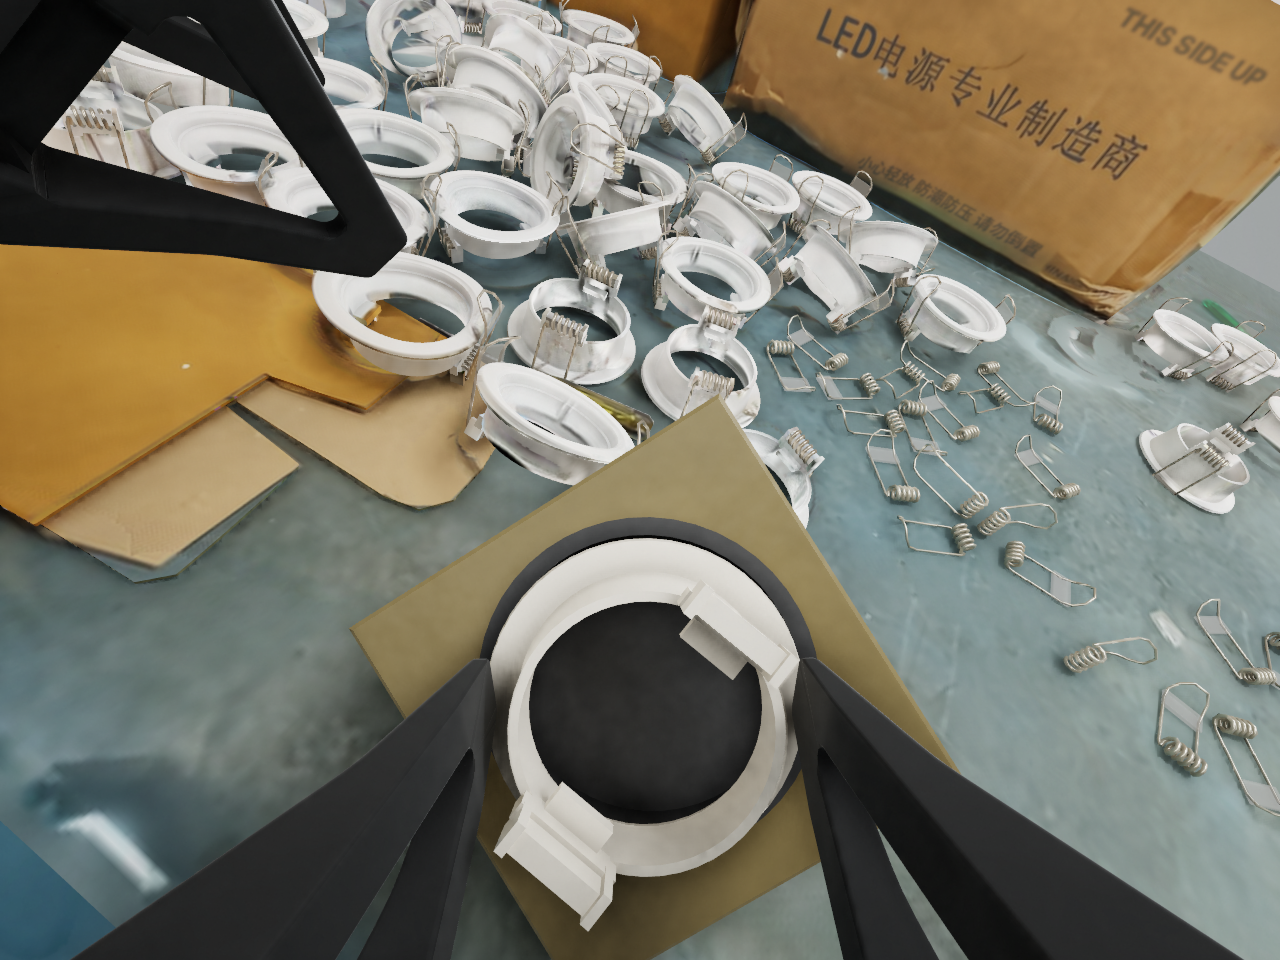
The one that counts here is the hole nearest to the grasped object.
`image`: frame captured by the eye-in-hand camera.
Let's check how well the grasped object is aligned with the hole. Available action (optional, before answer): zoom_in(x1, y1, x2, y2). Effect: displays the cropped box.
zoom_in(300, 350, 910, 960)
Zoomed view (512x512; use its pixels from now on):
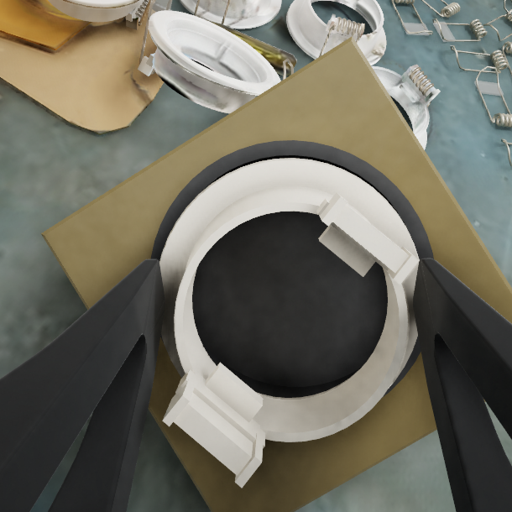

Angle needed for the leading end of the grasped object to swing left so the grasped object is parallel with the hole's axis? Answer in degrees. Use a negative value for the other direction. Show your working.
Leading end at (289, 291)
20 mm back along its center line: (291, 324)
If it were straight, that would be at (284, 332)
The difference has a component of 5.7 px right
At about 5.23 px/mm, that's 5.7 / 5.23 = 1.1 mm
Its tail end leans asin(1.1 / 20) = 3° that way, so its leading end points left
Answer: -3

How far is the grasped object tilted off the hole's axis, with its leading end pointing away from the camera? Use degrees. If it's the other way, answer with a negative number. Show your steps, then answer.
Leading end at (289, 291)
20 mm back along its center line: (291, 324)
If it were straight, that would be at (284, 332)
The difference has a component of 8.3 px towards the camera
At about 5.17 px/mm, that's 8.3 / 5.17 = 1.6 mm
Its tail end leans asin(1.6 / 20) = 5° that way, so its leading end points away from the camera
Answer: 5

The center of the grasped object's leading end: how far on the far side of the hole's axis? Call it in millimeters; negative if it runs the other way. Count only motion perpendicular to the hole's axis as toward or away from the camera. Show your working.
Leading end at (289, 291), hole at (290, 284)
Gap along the axis ≈ 4.8 mm
Pushed straight in, it lands at (290, 283)
Its miss has a component of 0.5 px towards the camera
Scale that way ≈ 4.09 px/mm
Offset = 0.5 / 4.09 = 0.1 mm
Answer: -0.1
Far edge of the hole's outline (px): (274, 410)
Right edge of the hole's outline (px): (420, 302)
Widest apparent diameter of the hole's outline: 260 px
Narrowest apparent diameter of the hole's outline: 253 px
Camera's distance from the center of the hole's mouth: 12.4 cm
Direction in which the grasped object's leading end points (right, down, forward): [-0.01, 0.06, 1.00]
